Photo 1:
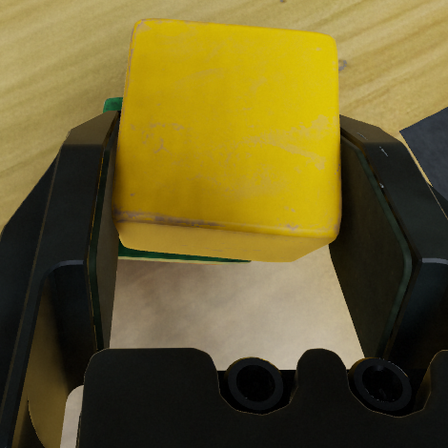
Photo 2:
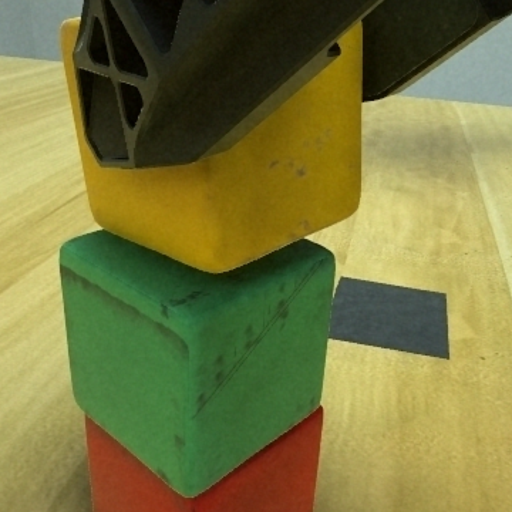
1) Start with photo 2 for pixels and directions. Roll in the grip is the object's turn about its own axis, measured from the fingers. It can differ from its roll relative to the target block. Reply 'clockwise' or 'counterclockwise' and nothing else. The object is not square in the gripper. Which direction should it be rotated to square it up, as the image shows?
counterclockwise
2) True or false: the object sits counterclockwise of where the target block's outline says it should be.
False.
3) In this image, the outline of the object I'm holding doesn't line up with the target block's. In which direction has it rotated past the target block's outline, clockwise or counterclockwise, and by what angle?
Clockwise, 2°.
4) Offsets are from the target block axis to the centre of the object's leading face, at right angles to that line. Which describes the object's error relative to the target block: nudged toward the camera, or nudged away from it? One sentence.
It's nudged away from the camera.
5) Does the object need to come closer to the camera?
Yes.
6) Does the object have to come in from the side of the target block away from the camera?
Yes
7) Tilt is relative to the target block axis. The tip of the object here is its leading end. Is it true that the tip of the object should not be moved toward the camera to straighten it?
Yes
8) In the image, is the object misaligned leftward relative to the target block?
No
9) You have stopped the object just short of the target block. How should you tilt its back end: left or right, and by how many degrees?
Right, 6°
